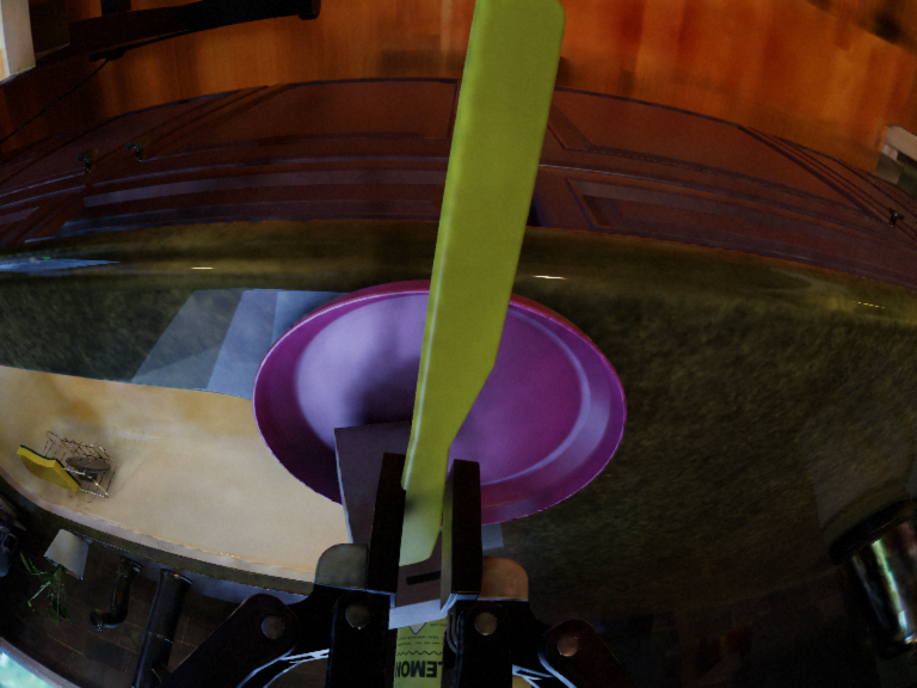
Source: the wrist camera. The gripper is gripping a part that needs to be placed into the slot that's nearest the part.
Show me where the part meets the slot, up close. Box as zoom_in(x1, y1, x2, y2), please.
zoom_in(320, 450, 470, 600)
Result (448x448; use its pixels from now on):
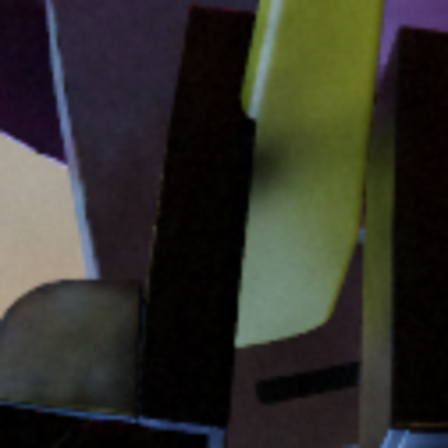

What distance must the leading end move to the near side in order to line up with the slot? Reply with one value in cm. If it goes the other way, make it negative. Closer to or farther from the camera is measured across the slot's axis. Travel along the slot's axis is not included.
-0.3

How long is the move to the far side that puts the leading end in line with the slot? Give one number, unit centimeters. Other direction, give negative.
0.3

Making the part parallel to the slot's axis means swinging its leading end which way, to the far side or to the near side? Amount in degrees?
1.5° to the near side

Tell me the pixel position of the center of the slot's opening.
[313, 382]

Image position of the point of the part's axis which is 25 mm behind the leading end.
[284, 258]

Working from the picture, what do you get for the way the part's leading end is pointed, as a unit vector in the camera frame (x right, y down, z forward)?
[-0.15, 0.73, 0.67]

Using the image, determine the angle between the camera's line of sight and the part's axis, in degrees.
19.2

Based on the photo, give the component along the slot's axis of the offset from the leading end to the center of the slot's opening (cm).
2.5

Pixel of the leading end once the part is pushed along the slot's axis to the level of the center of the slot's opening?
[257, 390]
